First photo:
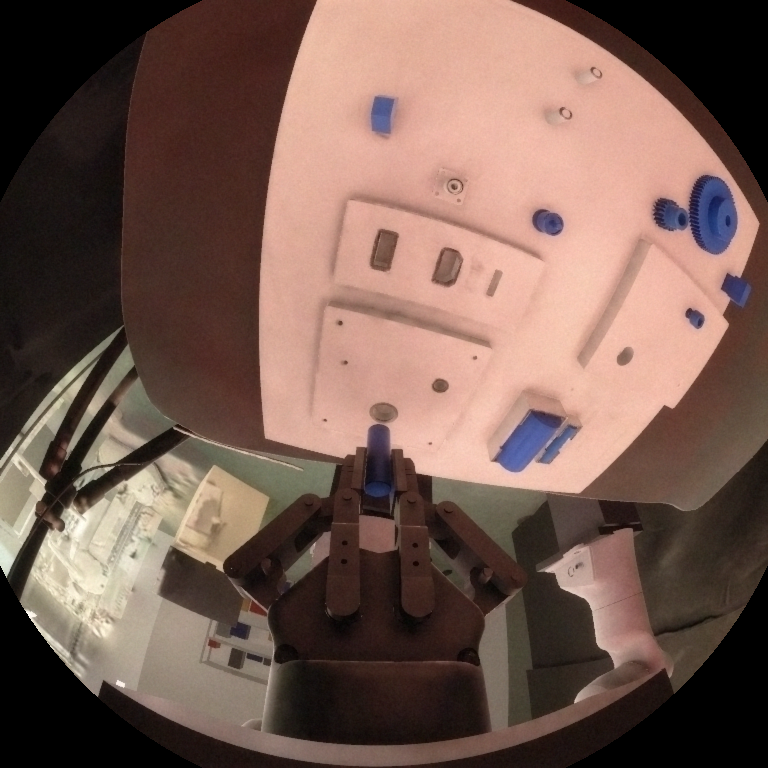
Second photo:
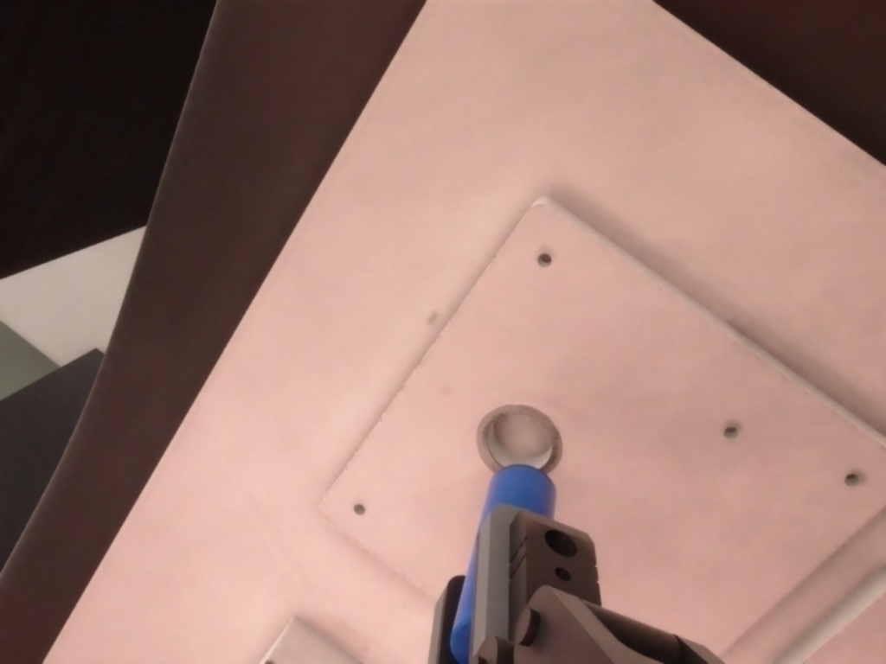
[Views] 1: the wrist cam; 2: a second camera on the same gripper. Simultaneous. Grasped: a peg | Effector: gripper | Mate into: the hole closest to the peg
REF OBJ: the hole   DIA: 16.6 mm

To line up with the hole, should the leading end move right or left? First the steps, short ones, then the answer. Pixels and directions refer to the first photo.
Leading end at (378, 432), hole at (383, 413)
Gap along the axis ≈ 23.7 mm
Pushed straight in, it lands at (381, 408)
Its miss has a component of 2.4 px left
Scale that way ≈ 1.31 px/mm
Offset = 2.4 / 1.31 = 1.8 mm
=> right

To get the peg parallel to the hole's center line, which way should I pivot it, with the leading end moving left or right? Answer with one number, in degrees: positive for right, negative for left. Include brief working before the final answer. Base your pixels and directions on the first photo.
Leading end at (378, 432)
30 mm back along its center line: (378, 464)
If it were straight, that would be at (374, 466)
The difference has a component of 3.3 px right
At about 1.6 px/mm, that's 3.3 / 1.6 = 2.1 mm
Its back end leans asin(2.1 / 30) = 4° that way, so its leading end points left
=> +4

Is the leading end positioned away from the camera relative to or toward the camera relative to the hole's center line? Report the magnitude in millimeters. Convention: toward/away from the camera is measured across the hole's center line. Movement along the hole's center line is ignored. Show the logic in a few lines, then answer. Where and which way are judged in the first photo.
The first photo: leading end at (378, 432), hole at (383, 413)
The second photo: leading end at (522, 492), hole at (519, 444)
Let g be the gap along the axis, d the offset away from the first photo's camera, and s the offset to the right in the first photo
s ≈ -1.8 mm
In the first photo it looks 13.6 mm out along the axis: 0.7 g + 0.72 d = 13.6
In the second photo it looks 4.4 mm across the axis (right is positive): -0.99 d - 0.15 s = 4.4
Solving: g = 23.7 mm, d = -4.2 mm
=> 4.2 mm toward
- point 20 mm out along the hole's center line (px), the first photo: (381, 432)
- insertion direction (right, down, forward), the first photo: [0.08, -0.62, 0.78]
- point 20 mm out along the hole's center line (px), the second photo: (505, 481)
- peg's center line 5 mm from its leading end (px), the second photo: (519, 504)
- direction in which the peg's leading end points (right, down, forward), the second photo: [0.19, -0.42, 0.89]
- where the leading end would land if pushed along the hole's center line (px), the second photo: (536, 446)

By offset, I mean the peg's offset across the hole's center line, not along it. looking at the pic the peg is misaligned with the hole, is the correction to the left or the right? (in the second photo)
to the left
